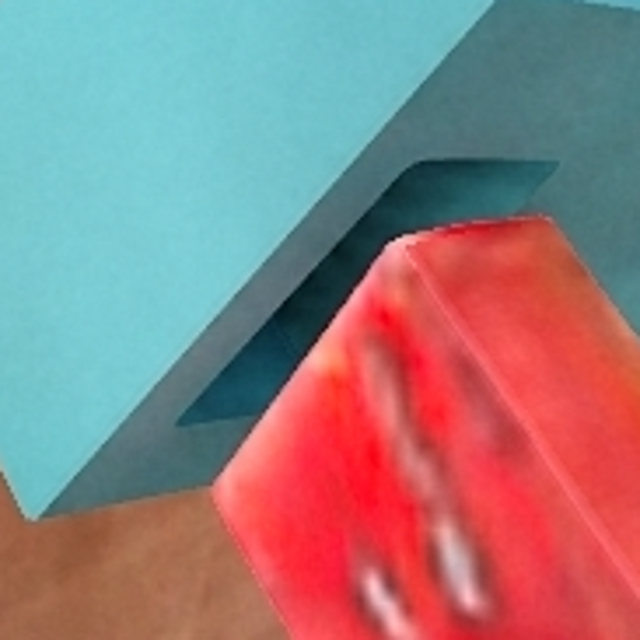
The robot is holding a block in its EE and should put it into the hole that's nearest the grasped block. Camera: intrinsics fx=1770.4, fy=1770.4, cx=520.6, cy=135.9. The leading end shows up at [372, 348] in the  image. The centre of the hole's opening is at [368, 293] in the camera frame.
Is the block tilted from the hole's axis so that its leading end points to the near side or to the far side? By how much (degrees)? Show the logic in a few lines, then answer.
Leading end at [372, 348]
20 mm back along its center line: [531, 591]
If it were straight, that would be at [527, 598]
The difference has a component of 2.7 px to the near side
At about 3.07 px/mm, that's 2.7 / 3.07 = 0.9 mm
Its tail end leans asin(0.9 / 20) = 3° that way, so its leading end points to the far side
Answer: far side, 3 degrees
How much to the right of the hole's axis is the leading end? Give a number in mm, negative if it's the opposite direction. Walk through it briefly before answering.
Leading end at [372, 348], hole at [368, 293]
Gap along the axis ≈ 3.8 mm
Pushed straight in, it lands at [345, 305]
Its miss has a component of 25.6 px left
Scale that way ≈ 14.48 px/mm
Offset = 25.6 / 14.48 = 1.8 mm
Answer: -1.8
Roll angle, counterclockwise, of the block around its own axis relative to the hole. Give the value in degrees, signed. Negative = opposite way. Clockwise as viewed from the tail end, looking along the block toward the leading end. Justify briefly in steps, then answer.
Across its leading end, its midline runs from [283, 467] to [472, 215]
Matched to the hole, that would run from [265, 471] to [490, 214]
So it's rolled about 7° counterclockwise
Answer: 7
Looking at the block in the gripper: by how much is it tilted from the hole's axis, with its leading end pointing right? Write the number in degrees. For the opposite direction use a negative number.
-1
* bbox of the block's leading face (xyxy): [198, 205, 551, 489]
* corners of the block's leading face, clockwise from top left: [386, 226], [551, 205], [362, 447], [198, 489]
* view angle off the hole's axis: 68 degrees
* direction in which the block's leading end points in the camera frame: [-0.54, -0.72, 0.43]
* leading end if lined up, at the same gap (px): [395, 336]
